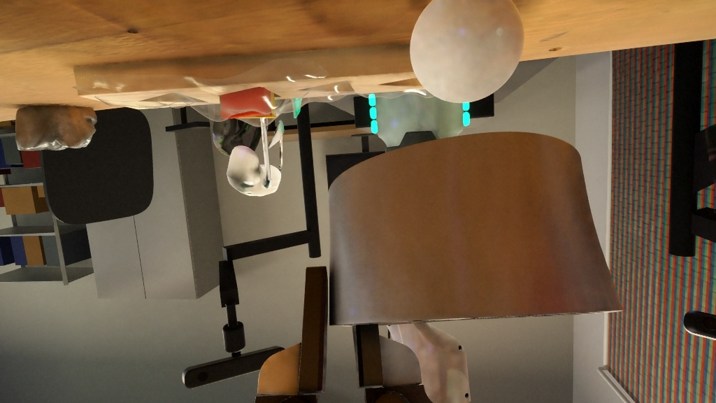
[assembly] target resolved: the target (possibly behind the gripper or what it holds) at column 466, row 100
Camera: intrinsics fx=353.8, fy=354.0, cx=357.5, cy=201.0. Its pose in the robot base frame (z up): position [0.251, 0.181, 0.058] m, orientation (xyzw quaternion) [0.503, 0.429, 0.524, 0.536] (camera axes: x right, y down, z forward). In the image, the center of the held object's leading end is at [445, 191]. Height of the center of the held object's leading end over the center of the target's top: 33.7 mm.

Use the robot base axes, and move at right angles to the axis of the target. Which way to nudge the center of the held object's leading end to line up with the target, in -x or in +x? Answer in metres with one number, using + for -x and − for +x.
0.0013
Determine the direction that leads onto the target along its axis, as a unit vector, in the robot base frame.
[0.00, 0.00, -1.00]
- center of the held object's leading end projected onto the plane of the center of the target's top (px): [442, 103]
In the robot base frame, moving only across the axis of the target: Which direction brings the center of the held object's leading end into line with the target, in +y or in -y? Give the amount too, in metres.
0.0086 m +y
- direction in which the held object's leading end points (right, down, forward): [-0.06, -0.94, 0.33]
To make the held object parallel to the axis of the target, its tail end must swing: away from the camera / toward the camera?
away
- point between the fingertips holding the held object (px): [338, 274]
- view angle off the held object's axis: 70 deg
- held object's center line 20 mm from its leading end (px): [452, 240]
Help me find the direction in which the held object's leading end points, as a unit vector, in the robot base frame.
[0.44, -0.03, -0.90]
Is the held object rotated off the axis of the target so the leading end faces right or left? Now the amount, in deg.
6 deg left
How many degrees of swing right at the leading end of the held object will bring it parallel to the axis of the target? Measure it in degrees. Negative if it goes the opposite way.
6
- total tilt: 26 deg
